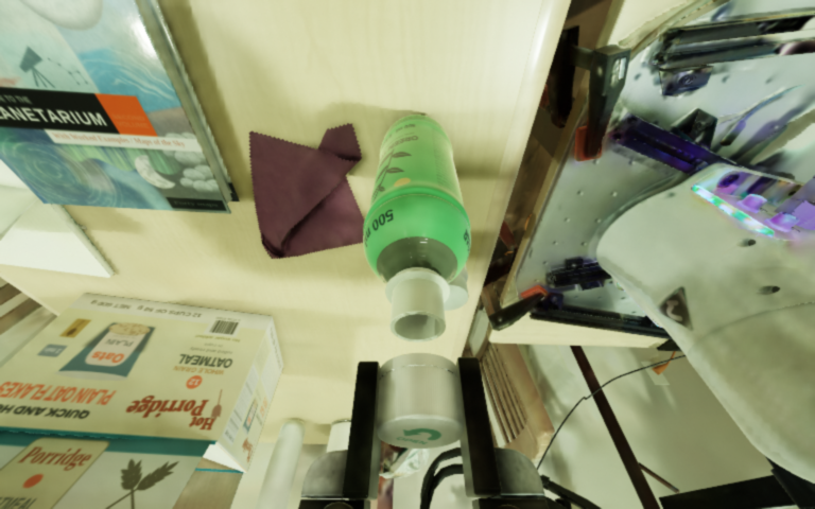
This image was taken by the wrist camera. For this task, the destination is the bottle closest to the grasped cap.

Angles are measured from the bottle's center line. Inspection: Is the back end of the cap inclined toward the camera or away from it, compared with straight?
The back end is inclined 3° toward the camera.
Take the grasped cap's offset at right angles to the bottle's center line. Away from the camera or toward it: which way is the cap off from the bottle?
toward
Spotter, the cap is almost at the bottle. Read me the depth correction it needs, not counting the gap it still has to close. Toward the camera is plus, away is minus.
-2.4 mm
